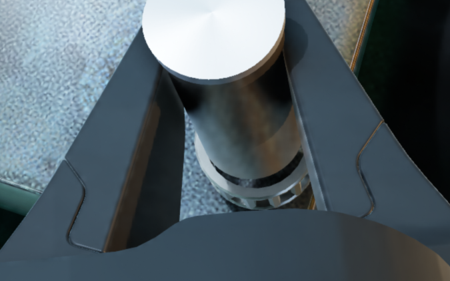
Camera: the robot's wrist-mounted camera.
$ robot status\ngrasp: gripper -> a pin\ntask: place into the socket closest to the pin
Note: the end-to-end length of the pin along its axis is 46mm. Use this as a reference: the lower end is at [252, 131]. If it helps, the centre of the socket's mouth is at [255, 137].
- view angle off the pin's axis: 24 degrees
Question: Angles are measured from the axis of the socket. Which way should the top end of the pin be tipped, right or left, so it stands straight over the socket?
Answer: It should be tipped right.
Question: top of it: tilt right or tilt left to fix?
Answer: right
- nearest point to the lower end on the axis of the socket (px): [252, 130]
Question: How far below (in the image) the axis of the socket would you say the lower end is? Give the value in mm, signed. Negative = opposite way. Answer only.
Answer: 0
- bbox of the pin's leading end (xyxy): [202, 85, 303, 180]
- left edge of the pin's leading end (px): [202, 134]
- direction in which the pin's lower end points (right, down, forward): [0.18, 0.47, 0.87]
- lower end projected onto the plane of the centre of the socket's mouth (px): [255, 139]
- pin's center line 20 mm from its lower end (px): [237, 87]
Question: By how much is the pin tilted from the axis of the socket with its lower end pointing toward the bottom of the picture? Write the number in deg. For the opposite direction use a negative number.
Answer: 9
